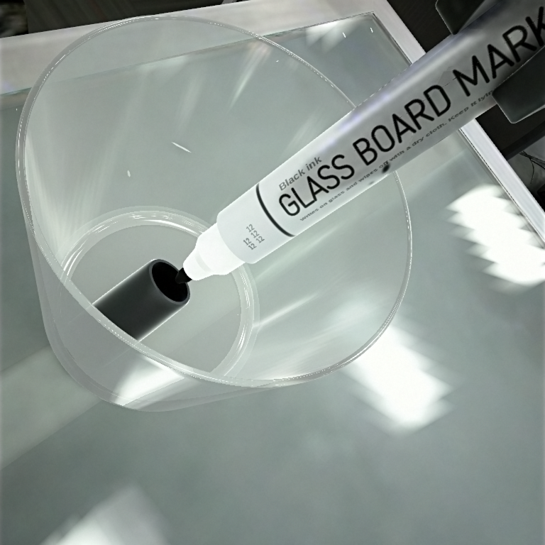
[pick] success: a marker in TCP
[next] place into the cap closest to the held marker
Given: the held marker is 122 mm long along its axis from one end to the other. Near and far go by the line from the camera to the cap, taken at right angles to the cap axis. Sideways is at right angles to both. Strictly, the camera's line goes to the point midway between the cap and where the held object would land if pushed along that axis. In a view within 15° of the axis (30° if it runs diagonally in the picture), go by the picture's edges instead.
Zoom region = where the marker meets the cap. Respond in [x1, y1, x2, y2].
[120, 220, 240, 340]
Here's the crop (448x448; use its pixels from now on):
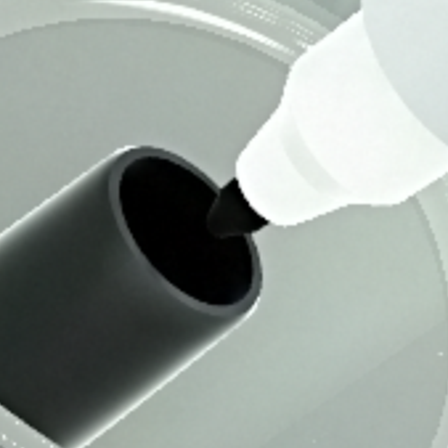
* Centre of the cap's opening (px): x=188, y=230
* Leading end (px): x=212, y=228
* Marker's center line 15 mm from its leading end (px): x=351, y=129
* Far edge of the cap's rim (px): x=225, y=203
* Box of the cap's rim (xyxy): [119, 156, 253, 306]
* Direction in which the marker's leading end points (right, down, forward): [-0.76, 0.48, 0.45]
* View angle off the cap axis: 58°
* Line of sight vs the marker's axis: 52°
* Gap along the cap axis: 2.8 mm
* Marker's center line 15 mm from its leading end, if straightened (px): x=357, y=119
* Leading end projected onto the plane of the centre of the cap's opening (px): x=187, y=247

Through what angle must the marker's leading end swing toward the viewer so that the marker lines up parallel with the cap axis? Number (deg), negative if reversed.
6

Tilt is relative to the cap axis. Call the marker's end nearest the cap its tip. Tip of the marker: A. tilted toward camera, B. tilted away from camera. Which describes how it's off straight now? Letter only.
B

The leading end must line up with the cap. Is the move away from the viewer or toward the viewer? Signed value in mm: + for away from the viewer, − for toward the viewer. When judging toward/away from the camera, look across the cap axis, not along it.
1.5

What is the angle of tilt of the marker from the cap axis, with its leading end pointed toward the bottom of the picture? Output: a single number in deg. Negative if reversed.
-1
